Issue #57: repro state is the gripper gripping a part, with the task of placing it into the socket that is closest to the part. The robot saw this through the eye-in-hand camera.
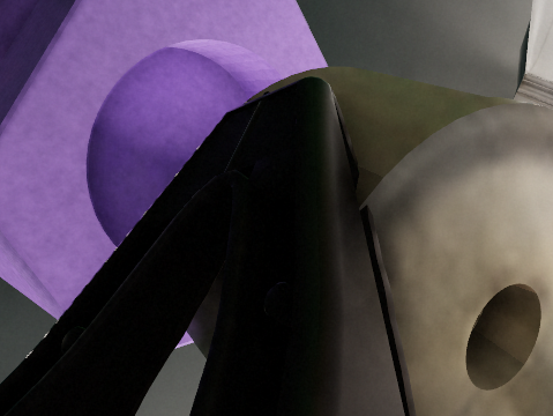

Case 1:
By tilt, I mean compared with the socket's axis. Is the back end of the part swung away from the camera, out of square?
No
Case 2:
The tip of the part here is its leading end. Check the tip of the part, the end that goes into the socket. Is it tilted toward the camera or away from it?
Away from it
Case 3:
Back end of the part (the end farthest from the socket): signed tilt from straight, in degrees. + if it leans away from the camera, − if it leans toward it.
-2.6°
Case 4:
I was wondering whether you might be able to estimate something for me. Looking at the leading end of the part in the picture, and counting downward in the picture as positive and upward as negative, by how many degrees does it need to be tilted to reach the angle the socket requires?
+11.2°
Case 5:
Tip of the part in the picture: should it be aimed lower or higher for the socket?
lower
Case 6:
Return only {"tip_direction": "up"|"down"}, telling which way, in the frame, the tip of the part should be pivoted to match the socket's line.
{"tip_direction": "down"}
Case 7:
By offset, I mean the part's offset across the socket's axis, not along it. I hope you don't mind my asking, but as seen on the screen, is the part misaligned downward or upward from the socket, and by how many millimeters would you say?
Downward, 8 mm
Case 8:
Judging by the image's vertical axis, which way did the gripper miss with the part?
Down
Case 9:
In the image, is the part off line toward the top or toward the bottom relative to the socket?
Toward the bottom
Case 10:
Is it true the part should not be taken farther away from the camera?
No
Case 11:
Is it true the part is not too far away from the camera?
Yes
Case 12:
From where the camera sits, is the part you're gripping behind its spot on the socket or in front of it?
In front
